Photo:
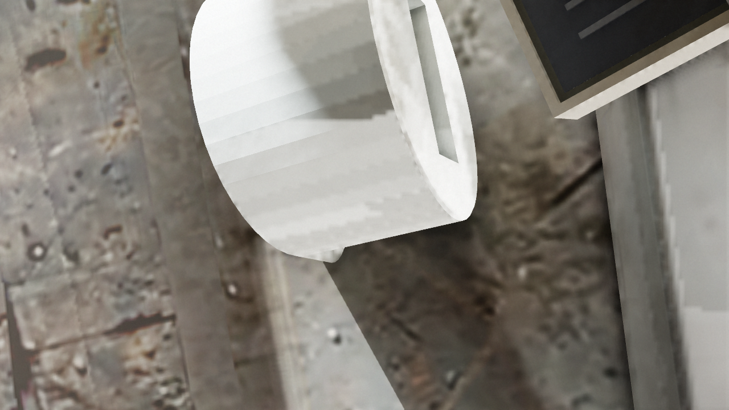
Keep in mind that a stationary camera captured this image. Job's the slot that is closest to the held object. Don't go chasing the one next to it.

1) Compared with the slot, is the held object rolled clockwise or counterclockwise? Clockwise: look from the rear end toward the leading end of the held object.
Counterclockwise
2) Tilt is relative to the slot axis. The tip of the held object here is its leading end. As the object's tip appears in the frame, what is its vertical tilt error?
Tip tilted down
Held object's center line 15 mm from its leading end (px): [588, 4]
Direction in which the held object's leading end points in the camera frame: [-0.70, 0.39, 0.60]
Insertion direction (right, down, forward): [-0.90, 0.23, 0.37]
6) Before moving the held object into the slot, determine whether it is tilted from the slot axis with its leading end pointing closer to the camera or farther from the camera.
Farther
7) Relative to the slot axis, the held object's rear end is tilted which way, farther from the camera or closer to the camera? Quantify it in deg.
Closer, 14 degrees
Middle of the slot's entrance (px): [431, 74]
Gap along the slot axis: 24 mm
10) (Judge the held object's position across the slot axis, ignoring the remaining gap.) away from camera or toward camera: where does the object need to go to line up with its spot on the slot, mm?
toward camera, 3 mm
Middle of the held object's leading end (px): [530, 42]
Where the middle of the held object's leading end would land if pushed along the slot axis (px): [433, 72]
